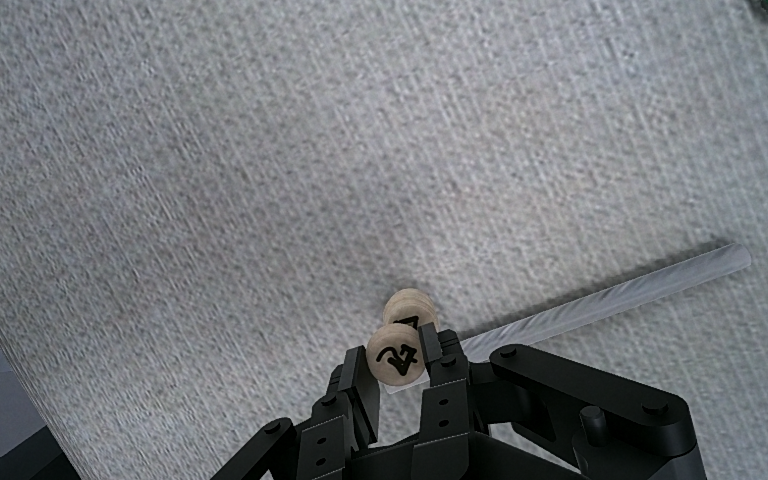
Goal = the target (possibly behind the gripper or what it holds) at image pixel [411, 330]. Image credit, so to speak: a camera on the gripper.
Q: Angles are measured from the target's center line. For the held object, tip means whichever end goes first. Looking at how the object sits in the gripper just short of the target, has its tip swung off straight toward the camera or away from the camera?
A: Its tip has swung 7.0° toward the camera.
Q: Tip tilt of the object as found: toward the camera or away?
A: As found, the tip is tilted 7.0° toward the camera.
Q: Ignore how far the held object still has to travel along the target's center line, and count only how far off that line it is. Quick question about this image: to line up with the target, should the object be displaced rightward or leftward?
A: It should be displaced rightward.
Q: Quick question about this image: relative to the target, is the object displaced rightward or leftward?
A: It's displaced leftward.
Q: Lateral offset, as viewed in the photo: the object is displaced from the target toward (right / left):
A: Left
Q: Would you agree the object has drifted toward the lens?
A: No
